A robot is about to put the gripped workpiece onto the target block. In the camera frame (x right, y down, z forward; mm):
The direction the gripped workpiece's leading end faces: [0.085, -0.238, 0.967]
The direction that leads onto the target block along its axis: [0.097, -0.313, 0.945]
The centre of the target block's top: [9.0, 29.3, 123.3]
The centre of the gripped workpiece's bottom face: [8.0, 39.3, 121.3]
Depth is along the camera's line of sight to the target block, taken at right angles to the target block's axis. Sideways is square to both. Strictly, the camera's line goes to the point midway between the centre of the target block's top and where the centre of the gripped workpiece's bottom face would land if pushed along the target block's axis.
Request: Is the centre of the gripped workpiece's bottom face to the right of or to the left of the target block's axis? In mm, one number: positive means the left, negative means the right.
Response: 0
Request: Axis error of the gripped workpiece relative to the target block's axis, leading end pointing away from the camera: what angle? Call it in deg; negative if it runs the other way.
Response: +4
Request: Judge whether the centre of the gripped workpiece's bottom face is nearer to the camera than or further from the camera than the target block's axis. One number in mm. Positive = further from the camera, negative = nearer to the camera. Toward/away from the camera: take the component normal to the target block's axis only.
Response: +9
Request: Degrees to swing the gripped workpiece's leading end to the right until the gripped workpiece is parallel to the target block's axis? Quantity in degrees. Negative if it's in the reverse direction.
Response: +1
